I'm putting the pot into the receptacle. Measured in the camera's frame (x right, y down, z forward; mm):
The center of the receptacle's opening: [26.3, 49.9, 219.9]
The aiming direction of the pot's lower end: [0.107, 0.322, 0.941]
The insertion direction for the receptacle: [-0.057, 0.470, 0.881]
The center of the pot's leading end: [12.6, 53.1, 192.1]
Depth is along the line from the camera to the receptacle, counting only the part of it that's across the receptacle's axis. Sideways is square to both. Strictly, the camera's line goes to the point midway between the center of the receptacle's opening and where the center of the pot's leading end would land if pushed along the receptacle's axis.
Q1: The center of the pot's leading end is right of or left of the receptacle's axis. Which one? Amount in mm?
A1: 4.5 mm left
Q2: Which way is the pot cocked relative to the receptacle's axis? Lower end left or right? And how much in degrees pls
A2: 3.3° right
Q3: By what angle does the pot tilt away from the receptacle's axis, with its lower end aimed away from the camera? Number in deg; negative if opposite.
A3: 12.7
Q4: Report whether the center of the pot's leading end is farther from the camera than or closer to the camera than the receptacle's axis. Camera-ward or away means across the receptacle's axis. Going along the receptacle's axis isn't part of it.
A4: closer
